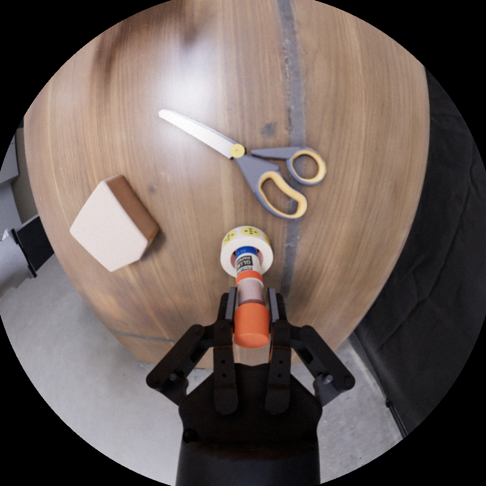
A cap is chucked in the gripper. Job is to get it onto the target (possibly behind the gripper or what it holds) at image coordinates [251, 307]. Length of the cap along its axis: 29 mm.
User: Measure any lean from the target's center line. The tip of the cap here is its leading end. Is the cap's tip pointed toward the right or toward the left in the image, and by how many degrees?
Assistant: Toward the right, 5°
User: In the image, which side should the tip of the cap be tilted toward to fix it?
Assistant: Left
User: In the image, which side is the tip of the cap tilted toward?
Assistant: Right
